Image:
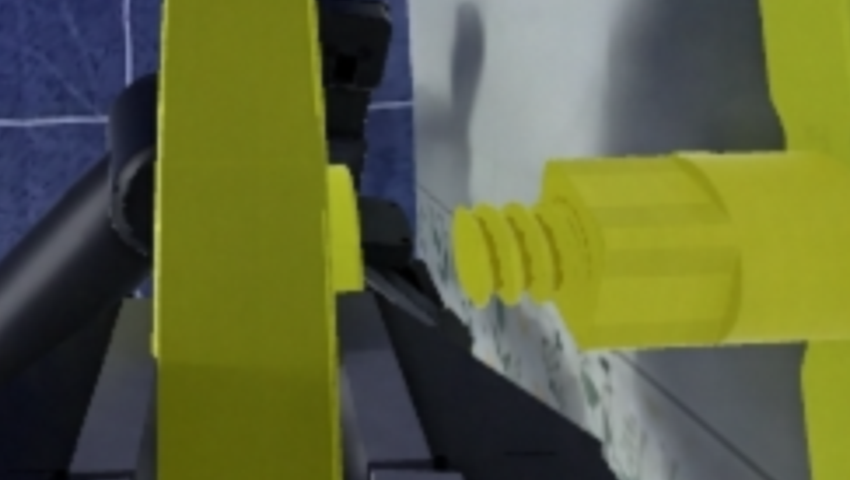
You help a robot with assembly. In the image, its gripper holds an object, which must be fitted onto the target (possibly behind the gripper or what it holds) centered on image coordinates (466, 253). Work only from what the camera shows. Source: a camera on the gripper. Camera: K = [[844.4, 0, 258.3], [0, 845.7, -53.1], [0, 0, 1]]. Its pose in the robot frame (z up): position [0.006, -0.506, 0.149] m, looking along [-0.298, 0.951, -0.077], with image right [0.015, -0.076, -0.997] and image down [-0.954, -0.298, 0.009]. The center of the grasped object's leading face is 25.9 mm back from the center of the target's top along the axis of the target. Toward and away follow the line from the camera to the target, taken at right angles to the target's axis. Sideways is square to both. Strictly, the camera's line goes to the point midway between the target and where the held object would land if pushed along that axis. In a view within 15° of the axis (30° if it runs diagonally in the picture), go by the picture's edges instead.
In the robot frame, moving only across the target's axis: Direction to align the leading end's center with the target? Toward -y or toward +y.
-y

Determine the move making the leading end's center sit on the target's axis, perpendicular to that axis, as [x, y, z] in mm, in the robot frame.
[1.8, -1.8, 0.0]

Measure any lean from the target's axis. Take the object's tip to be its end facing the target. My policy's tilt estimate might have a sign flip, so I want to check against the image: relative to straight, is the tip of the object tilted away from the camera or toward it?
The tip is tilted toward the camera.

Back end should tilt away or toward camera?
toward

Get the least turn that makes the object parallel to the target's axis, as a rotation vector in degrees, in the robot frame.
[3, 2, 0]

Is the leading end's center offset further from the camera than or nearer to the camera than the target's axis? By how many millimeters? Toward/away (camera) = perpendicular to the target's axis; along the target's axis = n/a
Can't tell exactly from this view: somewhere between 4 mm nearer and 8 mm further. I'd look again from closer, or from another side.

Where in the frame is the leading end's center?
(350, 259)

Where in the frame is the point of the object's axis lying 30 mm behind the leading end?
(217, 262)

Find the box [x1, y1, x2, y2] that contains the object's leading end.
[340, 164, 363, 360]

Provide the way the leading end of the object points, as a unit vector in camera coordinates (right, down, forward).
[1.00, -0.02, 0.02]

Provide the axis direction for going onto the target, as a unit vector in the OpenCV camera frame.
[1.00, -0.01, 0.08]

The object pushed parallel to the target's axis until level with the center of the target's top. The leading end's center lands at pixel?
(463, 255)
